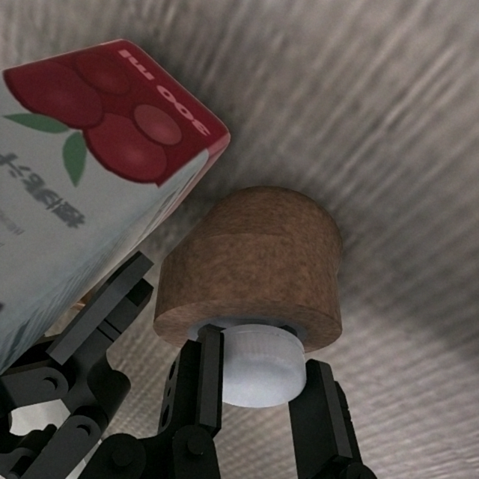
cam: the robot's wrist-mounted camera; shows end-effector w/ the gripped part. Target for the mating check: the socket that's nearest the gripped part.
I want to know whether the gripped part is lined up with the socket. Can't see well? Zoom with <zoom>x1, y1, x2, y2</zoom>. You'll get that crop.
<zoom>150, 279, 350, 479</zoom>
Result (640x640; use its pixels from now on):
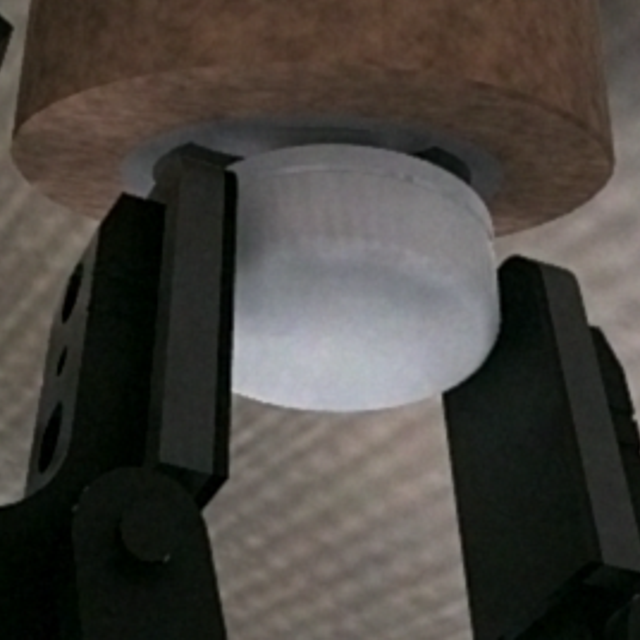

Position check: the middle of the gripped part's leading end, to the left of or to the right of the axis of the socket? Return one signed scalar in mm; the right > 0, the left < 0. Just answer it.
2.8

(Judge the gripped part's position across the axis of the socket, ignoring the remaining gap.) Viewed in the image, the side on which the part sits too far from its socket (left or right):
Right

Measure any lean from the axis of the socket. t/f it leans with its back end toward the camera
true

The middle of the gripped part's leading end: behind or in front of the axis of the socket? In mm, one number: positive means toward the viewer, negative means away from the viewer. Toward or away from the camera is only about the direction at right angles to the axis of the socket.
1.1
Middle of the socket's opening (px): [310, 179]
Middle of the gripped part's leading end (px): [333, 232]
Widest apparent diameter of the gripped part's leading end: 315 px
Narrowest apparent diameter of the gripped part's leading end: 173 px
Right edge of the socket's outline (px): [471, 182]
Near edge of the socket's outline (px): [310, 125]
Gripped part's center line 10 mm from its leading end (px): [332, 309]
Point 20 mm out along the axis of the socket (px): [308, 347]
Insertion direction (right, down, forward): [0.02, -0.86, 0.50]
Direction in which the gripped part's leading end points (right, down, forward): [0.03, -0.68, 0.73]
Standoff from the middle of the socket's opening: 6.8 mm
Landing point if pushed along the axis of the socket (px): [333, 177]
